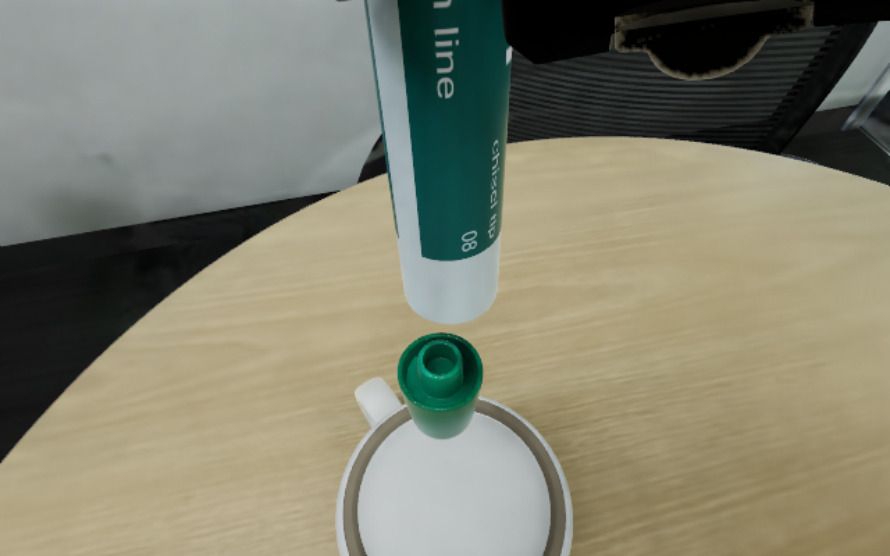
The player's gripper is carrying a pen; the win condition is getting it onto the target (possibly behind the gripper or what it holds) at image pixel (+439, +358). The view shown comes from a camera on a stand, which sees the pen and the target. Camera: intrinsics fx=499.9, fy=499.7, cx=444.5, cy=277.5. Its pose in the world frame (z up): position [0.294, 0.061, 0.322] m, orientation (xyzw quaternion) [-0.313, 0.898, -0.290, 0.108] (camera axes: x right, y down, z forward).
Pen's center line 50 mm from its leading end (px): (440, 25)
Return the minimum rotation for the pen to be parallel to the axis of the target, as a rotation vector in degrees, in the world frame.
[-2, -3, 0]
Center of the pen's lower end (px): (450, 287)
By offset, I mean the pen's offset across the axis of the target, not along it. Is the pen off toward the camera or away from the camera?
away from the camera
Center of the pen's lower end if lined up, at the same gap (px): (438, 324)
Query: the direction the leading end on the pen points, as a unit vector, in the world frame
[-0.06, 0.04, -1.00]
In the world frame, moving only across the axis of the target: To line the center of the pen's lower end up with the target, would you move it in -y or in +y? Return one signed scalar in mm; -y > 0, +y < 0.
-8.0
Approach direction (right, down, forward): [0.01, 0.59, 0.81]
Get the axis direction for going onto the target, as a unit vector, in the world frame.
[0.00, 0.00, -1.00]
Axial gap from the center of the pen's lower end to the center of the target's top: 13.9 mm
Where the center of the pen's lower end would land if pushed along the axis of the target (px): (450, 324)
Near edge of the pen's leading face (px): (452, 326)
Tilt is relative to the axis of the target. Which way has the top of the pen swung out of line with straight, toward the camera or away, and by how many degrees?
Away from the camera, 4°
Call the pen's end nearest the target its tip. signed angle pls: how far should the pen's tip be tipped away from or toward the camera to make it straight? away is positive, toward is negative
+4°
